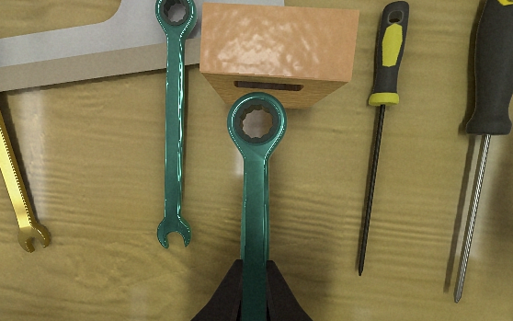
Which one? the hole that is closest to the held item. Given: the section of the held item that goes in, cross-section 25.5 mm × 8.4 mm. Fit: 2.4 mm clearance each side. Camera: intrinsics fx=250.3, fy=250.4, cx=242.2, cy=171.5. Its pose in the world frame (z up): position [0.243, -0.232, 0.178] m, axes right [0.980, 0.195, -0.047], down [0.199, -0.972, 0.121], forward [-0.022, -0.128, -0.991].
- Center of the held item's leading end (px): (257, 93)
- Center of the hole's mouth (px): (267, 86)
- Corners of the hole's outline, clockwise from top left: (232, 80), (305, 85), (299, 91), (234, 87)
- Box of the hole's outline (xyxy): [232, 80, 305, 91]
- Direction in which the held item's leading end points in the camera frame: [0.02, -1.00, 0.02]
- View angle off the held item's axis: 71°
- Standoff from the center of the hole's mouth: 4 mm
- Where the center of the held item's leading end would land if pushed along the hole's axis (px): (258, 83)
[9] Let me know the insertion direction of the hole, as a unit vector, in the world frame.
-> [-0.12, 0.99, 0.00]
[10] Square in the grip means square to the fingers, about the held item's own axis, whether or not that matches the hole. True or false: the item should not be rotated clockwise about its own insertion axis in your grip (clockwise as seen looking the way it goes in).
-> False
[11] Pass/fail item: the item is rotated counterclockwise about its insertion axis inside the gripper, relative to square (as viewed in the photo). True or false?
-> True
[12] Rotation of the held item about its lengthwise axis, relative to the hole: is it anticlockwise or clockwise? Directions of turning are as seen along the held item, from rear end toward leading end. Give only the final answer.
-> Anticlockwise
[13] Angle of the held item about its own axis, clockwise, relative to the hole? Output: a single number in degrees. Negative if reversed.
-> -7
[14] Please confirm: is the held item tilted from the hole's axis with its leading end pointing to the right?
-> No
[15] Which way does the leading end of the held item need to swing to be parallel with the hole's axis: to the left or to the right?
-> Right
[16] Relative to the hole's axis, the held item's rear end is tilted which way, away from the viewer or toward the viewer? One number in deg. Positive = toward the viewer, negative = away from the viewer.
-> 8
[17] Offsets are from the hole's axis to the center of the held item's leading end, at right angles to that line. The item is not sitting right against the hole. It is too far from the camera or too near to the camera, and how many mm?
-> Too near to the camera, by 4 mm.
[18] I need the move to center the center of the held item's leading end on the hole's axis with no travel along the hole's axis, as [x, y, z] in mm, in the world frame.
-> [4.2, 0.5, -3.5]
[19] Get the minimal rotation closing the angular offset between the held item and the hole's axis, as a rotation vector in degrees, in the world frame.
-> [8, 1, -3]
